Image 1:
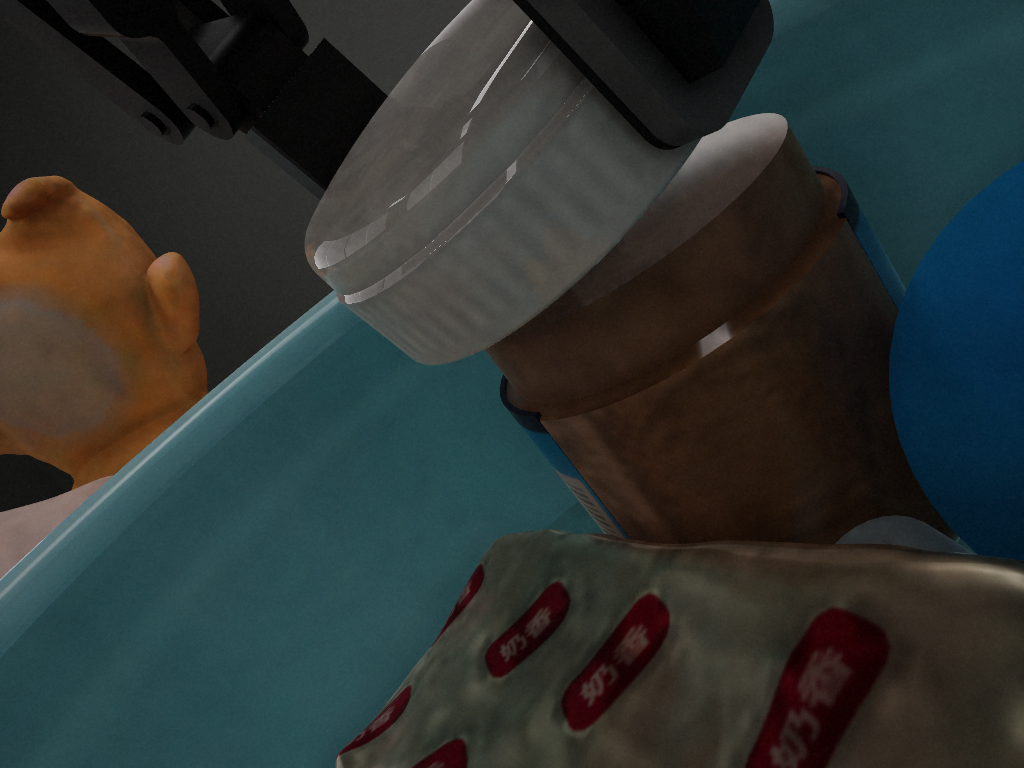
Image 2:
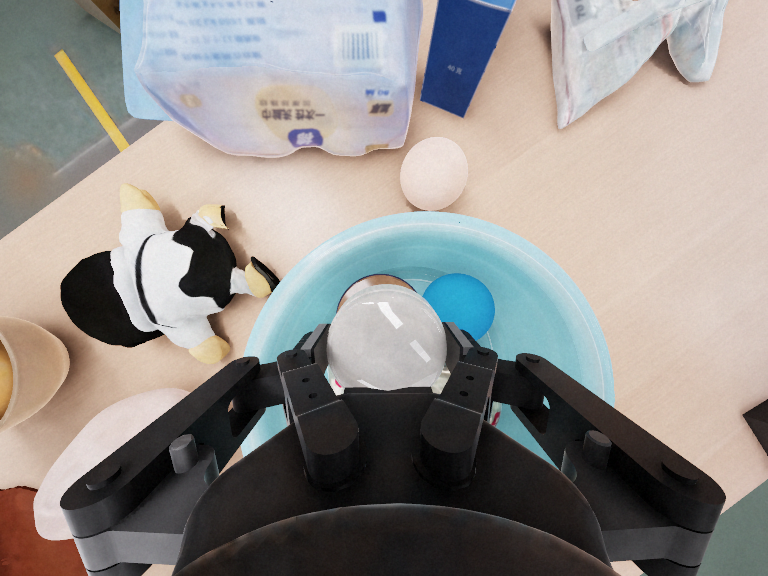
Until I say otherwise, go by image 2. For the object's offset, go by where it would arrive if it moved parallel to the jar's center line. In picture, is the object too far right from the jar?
Yes
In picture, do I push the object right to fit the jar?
No
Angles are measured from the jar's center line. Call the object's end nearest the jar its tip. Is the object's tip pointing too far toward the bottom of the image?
No
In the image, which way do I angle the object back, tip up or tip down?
Tip down
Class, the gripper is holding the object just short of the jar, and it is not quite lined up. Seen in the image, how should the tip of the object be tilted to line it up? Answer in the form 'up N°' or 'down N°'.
down 13°
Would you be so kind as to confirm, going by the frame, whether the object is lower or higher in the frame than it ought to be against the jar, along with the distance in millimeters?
Lower, 9.1 mm
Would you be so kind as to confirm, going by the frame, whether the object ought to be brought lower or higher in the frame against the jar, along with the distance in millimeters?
Higher, 9.1 mm
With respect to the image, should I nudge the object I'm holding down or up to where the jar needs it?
up
